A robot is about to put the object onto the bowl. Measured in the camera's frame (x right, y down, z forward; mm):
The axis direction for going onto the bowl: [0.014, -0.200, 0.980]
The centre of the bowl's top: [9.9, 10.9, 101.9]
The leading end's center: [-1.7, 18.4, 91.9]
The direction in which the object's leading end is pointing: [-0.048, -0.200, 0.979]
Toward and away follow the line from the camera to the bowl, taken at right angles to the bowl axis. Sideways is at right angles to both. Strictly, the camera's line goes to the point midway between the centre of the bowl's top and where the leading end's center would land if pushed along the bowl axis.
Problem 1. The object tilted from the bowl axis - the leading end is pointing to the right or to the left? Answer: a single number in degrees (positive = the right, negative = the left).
-4

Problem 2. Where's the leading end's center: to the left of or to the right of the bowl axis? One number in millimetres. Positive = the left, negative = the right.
11.9

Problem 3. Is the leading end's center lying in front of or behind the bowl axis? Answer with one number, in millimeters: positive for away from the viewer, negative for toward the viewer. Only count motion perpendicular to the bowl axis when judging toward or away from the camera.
4.3
